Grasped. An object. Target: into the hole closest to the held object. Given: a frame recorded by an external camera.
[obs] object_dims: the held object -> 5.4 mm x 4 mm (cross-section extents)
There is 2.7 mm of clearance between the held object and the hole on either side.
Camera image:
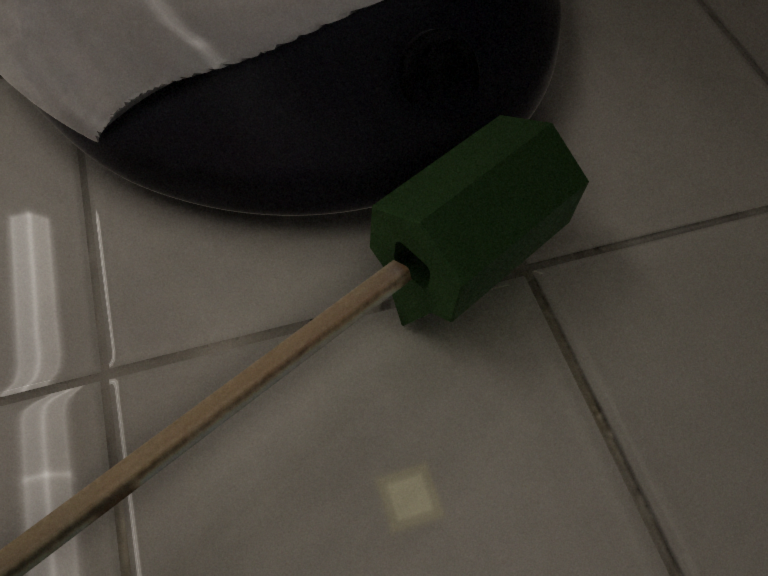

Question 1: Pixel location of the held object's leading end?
[401, 270]
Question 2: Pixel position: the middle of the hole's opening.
[411, 265]
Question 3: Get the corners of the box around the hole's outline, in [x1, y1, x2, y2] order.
[393, 237, 431, 292]
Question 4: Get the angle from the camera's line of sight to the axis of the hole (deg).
65
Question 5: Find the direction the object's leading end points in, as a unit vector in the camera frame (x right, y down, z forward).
[0.73, -0.55, 0.41]
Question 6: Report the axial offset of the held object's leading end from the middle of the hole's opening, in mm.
4
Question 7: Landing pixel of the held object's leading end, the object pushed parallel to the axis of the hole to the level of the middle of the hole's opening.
[415, 260]
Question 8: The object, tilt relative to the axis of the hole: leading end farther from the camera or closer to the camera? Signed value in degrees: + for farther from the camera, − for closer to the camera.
2
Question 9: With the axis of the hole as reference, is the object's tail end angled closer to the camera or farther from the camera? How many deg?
2° closer
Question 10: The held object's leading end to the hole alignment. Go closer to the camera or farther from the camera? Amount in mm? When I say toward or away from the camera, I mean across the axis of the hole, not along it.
3 mm farther
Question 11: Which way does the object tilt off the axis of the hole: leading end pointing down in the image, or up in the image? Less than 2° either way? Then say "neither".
neither
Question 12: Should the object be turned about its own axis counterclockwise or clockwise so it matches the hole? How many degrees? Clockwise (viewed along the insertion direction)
26° clockwise
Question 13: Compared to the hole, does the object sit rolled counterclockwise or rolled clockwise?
counterclockwise
